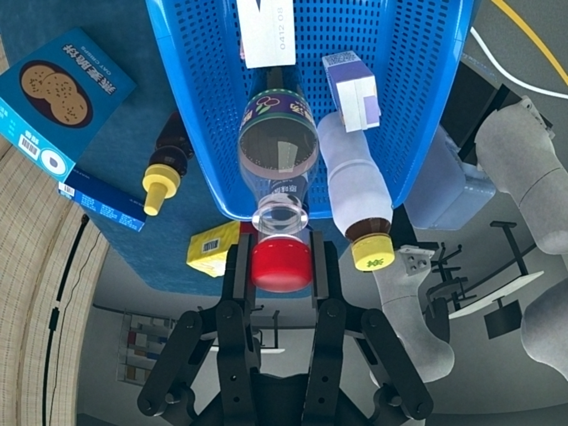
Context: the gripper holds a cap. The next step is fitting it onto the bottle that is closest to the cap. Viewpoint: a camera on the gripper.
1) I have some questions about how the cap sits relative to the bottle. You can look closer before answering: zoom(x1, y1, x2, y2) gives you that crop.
zoom(220, 200, 320, 300)
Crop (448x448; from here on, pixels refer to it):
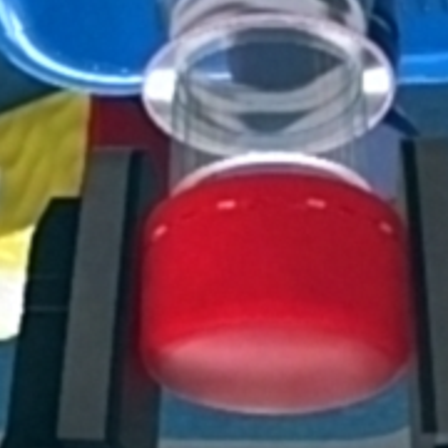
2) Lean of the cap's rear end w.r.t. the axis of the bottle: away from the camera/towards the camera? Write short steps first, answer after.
If it were straight, the cap would be seen about 63° from end-on
It's seen about 61° from end-on
Its rear end leans 63 - 61 = 2° towards the camera, so its leading end points away from the camera
So: towards
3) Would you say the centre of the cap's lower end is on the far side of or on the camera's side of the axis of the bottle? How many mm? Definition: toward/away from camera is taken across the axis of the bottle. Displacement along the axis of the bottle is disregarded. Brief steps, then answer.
Leading end at (274, 239), bottle at (271, 206)
Gap along the axis ≈ 6.1 mm
Pushed straight on, it lands at (273, 194)
Its miss has a component of 12.0 px towards the camera
Scale that way ≈ 3.95 px/mm
Offset = 12.0 / 3.95 = 3.0 mm
So: camera's side, 3.0 mm
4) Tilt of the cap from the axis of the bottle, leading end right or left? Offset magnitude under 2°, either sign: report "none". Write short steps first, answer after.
Leading end at (274, 239)
10 mm back along its center line: (275, 316)
If it were straight, that would be at (277, 317)
The difference has a component of 1.8 px left
At about 8.86 px/mm, that's 1.8 / 8.86 = 0.2 mm
Its rear end leans asin(0.2 / 10) = 1° that way, so its leading end points right
So: none
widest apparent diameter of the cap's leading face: 260 px
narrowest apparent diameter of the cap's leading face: 125 px
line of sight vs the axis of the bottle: 62°
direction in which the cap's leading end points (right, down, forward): [-0.01, -0.79, 0.62]
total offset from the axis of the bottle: 3.1 mm
